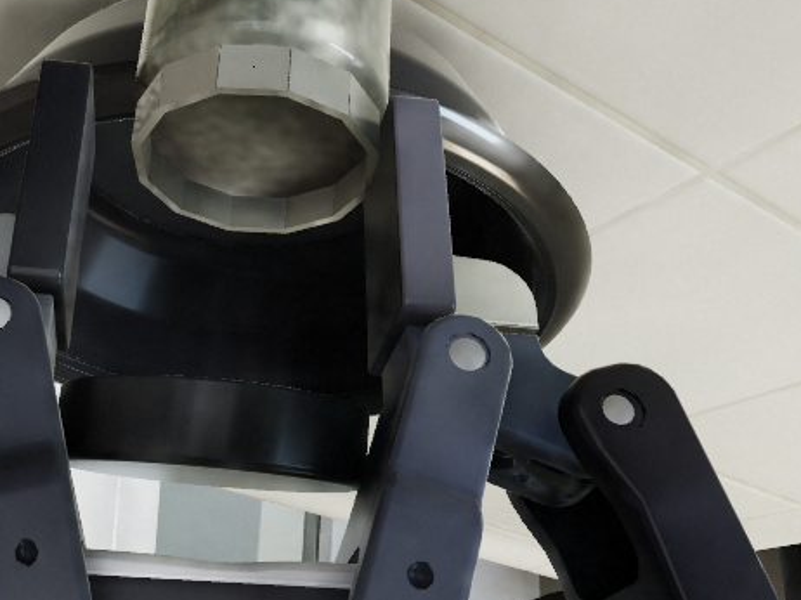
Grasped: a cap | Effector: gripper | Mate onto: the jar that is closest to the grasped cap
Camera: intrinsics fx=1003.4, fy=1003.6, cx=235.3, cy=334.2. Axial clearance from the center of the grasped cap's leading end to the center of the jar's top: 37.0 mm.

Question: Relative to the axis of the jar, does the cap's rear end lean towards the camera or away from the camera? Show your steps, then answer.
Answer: If it were straight, the cap would be seen about 68° from end-on
It's seen about 82° from end-on
Its rear end leans 82 - 68 = 14° away from the camera, so its leading end points towards the camera
Final answer: away

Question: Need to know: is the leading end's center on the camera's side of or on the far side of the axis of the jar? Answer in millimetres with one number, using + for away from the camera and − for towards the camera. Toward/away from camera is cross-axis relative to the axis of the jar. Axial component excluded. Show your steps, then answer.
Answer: Leading end at (215, 401), jar at (254, 168)
Gap along the axis ≈ 37.0 mm
Pushed straight on, it lands at (236, 189)
Its miss has a component of 22.4 px away from the camera
Scale that way ≈ 3.62 px/mm
Offset = 22.4 / 3.62 = 6.2 mm
Final answer: 6.2

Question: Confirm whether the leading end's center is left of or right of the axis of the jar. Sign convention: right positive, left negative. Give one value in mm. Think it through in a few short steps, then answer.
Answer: Leading end at (215, 401), jar at (254, 168)
Gap along the axis ≈ 37.0 mm
Pushed straight on, it lands at (236, 189)
Its miss has a component of 16.5 px left
Scale that way ≈ 6.31 px/mm
Offset = 16.5 / 6.31 = 2.6 mm
Final answer: -2.6

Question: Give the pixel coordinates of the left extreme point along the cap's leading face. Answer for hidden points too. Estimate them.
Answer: (62, 387)

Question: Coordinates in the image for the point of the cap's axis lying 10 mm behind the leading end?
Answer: (209, 470)

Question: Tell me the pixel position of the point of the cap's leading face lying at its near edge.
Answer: (216, 377)

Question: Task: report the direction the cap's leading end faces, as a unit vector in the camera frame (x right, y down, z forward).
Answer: [0.09, -0.98, 0.20]

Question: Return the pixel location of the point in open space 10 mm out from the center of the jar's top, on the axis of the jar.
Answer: (249, 222)

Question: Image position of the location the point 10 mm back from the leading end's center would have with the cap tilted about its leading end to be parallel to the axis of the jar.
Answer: (209, 467)
